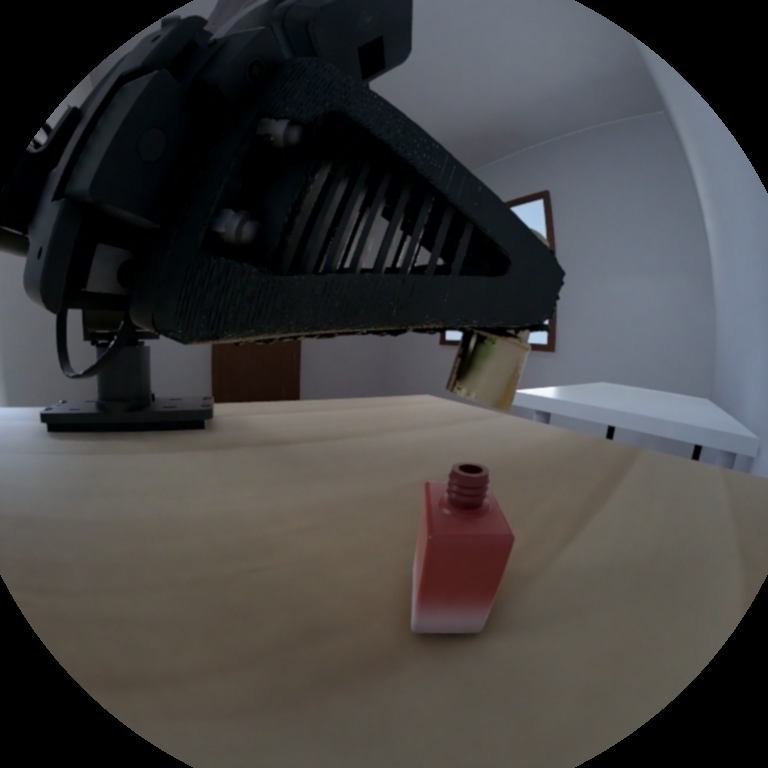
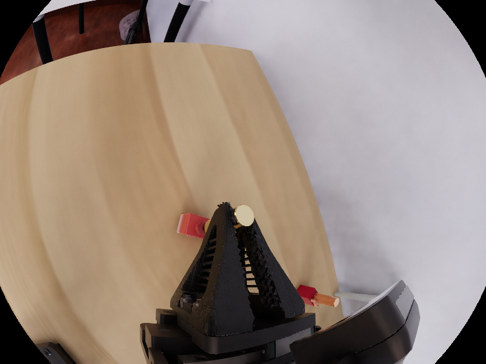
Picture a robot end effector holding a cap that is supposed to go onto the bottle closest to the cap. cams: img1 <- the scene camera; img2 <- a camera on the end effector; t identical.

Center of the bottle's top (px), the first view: [470, 468]
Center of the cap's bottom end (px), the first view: [477, 398]
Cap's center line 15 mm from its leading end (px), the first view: [496, 340]
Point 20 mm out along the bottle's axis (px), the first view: [479, 393]
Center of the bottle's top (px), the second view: [206, 228]
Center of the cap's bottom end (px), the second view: [214, 229]
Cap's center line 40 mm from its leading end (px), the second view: [242, 216]
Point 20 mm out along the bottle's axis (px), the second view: [215, 228]
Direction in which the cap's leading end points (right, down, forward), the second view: [-0.57, 0.40, 0.72]
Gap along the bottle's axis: 18.7 mm
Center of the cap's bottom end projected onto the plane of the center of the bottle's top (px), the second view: [206, 228]
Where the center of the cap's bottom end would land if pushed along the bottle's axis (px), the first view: [469, 468]
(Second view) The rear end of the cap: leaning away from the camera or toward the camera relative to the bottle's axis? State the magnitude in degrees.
Away, 3°
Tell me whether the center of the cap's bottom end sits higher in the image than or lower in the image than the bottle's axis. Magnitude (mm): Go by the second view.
Lower, 0.3 mm
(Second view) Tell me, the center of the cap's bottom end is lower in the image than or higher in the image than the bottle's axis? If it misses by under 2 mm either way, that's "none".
none
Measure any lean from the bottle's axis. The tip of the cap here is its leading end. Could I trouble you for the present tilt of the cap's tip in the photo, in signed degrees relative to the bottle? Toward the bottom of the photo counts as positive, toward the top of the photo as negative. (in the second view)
+13°
